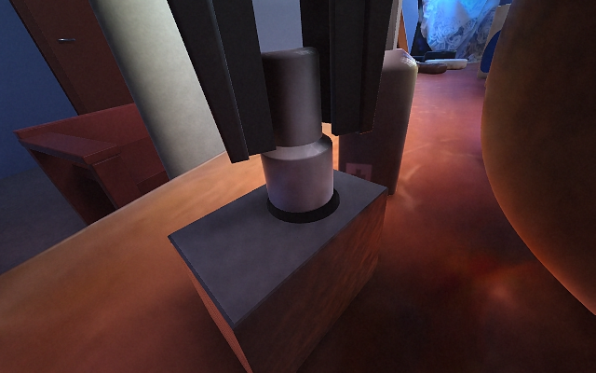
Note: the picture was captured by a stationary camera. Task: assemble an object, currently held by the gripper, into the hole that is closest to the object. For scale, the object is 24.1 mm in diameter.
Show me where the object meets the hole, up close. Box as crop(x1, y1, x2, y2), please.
crop(140, 10, 420, 290)
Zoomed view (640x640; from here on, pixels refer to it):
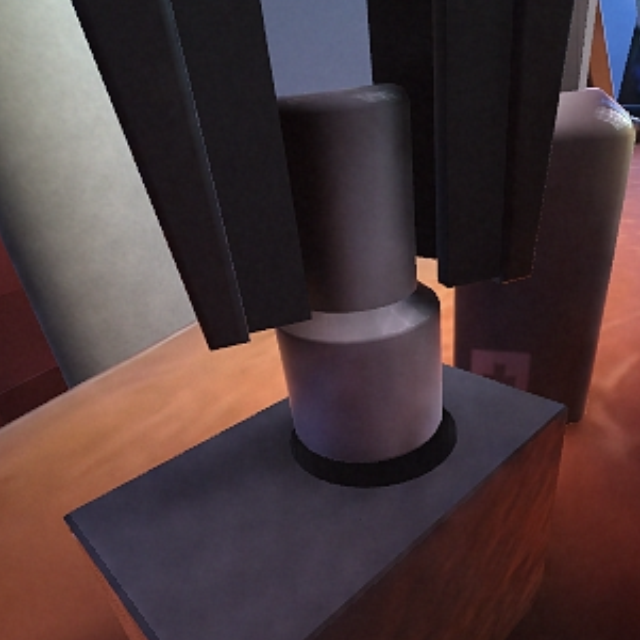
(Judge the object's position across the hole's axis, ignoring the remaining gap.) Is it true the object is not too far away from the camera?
No
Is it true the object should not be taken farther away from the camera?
Yes
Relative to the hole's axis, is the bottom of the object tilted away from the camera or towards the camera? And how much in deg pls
0°
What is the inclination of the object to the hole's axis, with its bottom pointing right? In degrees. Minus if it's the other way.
1
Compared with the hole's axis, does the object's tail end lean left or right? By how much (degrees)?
1° left
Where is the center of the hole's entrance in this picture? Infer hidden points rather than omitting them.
[372, 431]
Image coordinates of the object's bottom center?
[368, 418]
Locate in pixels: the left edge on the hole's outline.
[289, 439]
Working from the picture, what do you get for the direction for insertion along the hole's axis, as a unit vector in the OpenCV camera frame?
[0.09, 0.84, 0.53]
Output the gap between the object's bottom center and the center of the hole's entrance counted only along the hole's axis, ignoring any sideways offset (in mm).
1
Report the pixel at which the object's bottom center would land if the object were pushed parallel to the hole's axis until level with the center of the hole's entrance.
[369, 425]
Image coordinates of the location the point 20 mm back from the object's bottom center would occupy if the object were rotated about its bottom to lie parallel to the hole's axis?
[357, 303]
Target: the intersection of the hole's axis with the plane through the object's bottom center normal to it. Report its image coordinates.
[372, 424]
